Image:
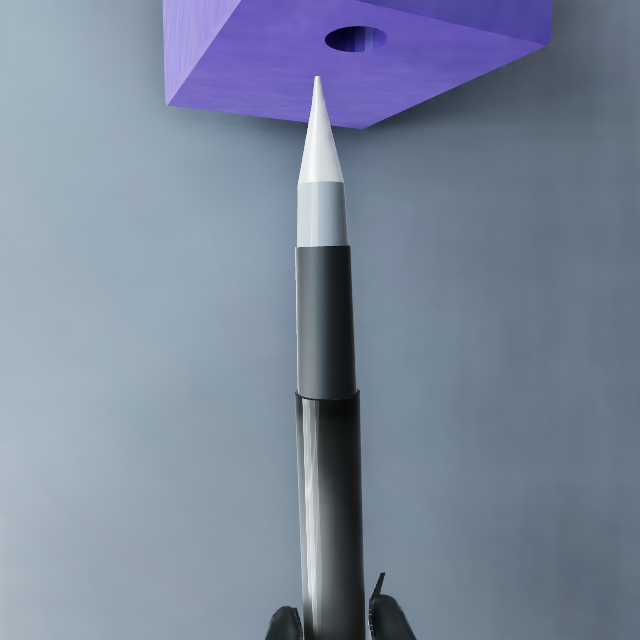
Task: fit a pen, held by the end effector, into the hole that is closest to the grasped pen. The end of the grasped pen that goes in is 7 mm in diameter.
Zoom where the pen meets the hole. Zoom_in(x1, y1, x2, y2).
zoom_in(160, 0, 500, 340)
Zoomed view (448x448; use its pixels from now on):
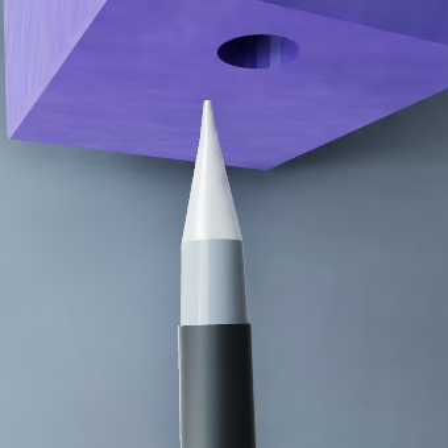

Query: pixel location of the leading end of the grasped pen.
(207, 101)

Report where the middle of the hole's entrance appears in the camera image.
(258, 52)

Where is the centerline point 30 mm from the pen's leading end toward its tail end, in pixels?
(216, 378)

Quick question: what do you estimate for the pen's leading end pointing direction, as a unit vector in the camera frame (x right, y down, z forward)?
[-0.03, -0.99, -0.12]

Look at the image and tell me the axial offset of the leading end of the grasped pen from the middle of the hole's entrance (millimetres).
5.0 mm

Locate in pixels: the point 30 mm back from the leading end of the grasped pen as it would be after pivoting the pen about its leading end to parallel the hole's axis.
(208, 378)

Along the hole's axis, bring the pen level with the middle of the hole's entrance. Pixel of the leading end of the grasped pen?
(207, 53)

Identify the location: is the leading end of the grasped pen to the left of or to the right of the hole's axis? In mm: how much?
left, 5.5 mm

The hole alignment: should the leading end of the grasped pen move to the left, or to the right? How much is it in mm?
right, 5.5 mm

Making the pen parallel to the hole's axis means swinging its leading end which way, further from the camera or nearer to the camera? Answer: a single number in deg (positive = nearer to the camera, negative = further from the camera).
-1
